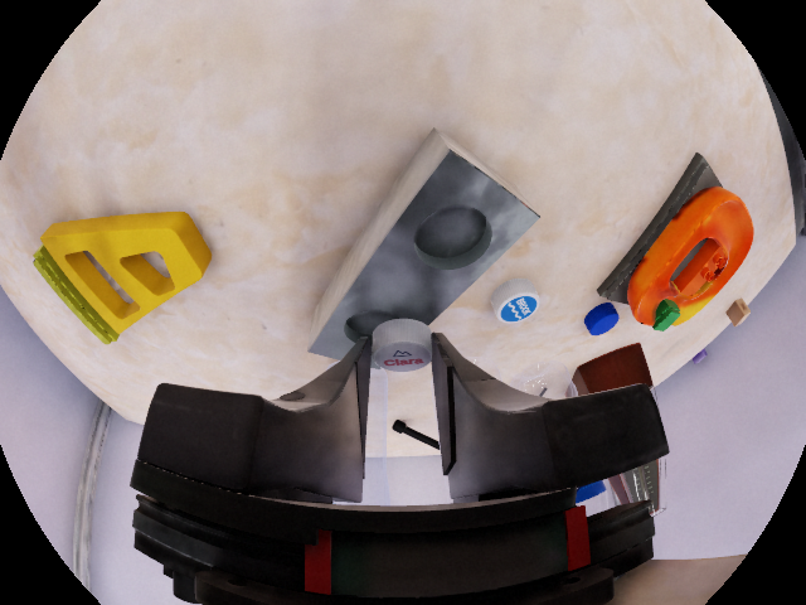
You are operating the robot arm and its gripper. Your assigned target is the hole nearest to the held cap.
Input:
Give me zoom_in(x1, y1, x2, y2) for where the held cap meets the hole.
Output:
zoom_in(340, 230, 530, 420)
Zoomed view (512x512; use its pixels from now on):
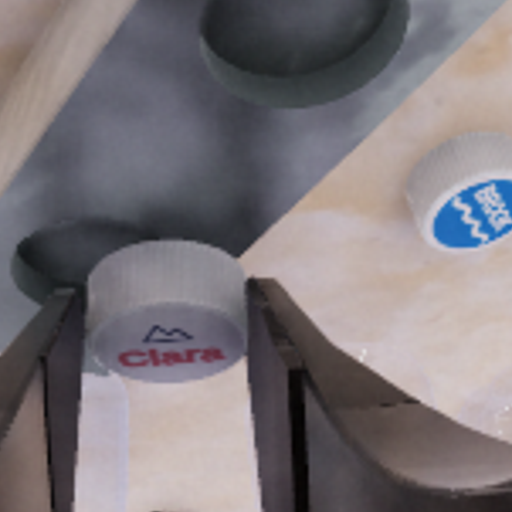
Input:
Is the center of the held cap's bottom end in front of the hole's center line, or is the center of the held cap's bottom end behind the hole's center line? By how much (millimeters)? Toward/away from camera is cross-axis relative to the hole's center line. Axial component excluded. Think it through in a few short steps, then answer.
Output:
Leading end at [168, 289], hole at [91, 270]
Gap along the axis ≈ 4.1 mm
Pushed straight in, it lands at [166, 271]
Its miss has a component of 6.8 px away from the viewer
Scale that way ≈ 3.06 px/mm
Offset = 6.8 / 3.06 = 2.2 mm
Final answer: 2.2 mm behind
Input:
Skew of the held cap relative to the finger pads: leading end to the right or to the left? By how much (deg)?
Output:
0°
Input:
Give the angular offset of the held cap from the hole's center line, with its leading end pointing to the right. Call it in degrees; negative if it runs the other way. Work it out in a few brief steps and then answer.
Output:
Leading end at [168, 289]
10 mm back along its center line: [169, 334]
If it were straight, that would be at [172, 333]
The difference has a component of 3.6 px to the left
At about 5.47 px/mm, that's 3.6 / 5.47 = 0.7 mm
Its tail end leans asin(0.7 / 10) = 4° that way, so its leading end points to the right
Final answer: 4
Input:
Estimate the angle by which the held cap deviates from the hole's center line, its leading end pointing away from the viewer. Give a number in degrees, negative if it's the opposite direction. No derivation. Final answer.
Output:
0
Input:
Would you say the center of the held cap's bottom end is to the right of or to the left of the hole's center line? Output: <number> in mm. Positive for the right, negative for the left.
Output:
14.2
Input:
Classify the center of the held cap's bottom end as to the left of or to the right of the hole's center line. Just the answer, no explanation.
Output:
Right
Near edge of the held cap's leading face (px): [167, 239]
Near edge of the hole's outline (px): [85, 217]
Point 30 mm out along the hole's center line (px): [97, 412]
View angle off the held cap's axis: 56°
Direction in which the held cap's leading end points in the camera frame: [-0.02, -0.75, 0.66]
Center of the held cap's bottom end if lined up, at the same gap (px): [92, 287]
